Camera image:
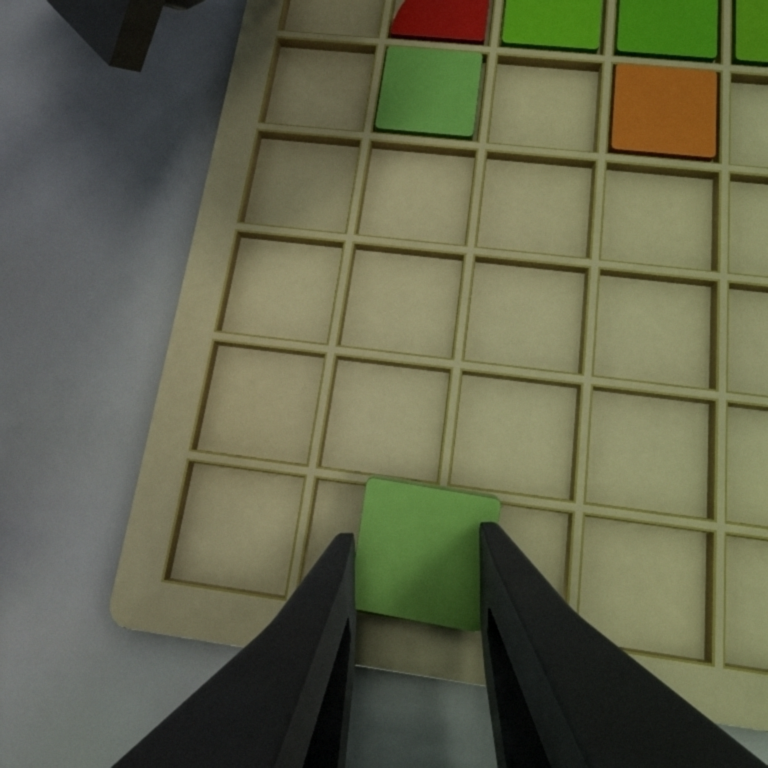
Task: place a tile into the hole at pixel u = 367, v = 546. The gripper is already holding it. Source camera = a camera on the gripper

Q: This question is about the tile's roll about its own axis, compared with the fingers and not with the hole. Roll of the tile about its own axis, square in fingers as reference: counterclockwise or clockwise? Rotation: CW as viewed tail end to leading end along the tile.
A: Clockwise
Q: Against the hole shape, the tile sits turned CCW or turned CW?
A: CW
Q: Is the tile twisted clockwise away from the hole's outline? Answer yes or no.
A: Yes
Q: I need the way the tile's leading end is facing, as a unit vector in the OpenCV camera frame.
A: [0.11, -0.02, 0.99]
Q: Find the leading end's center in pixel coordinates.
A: [424, 548]
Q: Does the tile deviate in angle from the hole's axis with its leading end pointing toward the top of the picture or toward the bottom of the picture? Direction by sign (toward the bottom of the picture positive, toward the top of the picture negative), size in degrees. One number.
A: -15
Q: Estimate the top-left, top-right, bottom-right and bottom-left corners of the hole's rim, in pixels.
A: [316, 478], [436, 494], [421, 619], [296, 600]
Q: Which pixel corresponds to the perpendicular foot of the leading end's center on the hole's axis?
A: [361, 548]
